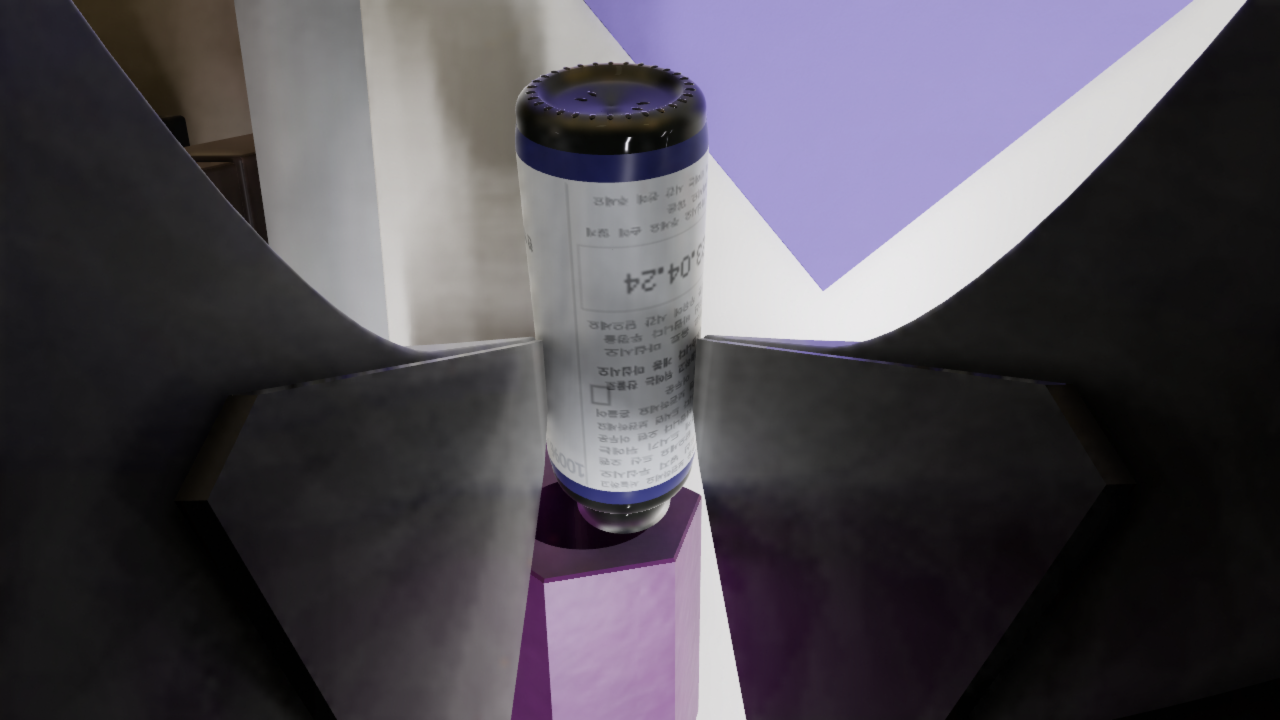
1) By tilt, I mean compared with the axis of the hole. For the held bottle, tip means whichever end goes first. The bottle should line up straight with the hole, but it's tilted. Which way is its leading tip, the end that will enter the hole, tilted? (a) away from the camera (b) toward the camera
a
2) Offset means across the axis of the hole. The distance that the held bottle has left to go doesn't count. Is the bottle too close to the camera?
Yes.
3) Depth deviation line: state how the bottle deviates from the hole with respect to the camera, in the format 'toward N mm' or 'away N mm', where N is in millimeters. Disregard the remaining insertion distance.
toward 12.5 mm
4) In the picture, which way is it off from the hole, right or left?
right
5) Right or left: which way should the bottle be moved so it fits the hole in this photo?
left
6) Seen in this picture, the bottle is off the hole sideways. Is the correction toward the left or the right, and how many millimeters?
Toward the left, 6.5 mm
